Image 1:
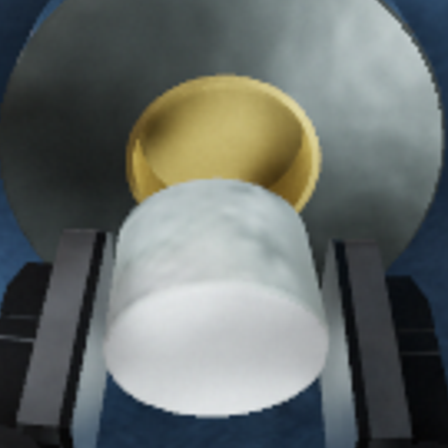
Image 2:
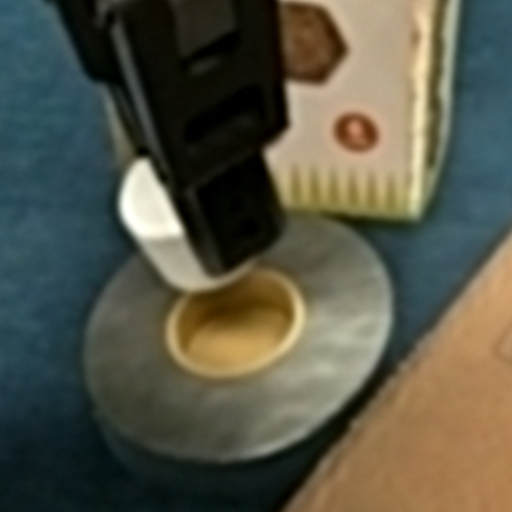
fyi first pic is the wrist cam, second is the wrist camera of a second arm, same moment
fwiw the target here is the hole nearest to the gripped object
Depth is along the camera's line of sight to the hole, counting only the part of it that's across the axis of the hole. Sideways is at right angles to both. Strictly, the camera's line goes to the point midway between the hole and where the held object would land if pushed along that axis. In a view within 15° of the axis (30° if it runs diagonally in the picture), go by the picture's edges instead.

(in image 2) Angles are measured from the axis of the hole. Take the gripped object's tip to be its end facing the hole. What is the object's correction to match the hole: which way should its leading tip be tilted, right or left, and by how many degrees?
Left, 12 degrees

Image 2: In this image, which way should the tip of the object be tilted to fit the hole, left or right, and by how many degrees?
Left, 12 degrees

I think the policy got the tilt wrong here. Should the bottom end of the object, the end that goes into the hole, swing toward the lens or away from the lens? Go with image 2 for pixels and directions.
toward

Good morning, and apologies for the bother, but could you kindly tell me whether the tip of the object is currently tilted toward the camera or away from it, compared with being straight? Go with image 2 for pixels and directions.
Away

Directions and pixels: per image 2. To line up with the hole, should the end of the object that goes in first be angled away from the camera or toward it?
toward

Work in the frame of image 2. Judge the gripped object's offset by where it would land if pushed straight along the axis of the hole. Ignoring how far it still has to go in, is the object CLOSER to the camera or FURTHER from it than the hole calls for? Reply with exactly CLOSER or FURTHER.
FURTHER

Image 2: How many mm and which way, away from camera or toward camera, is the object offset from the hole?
2.4 mm away from the camera.

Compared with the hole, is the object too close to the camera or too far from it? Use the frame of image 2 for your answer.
Too far
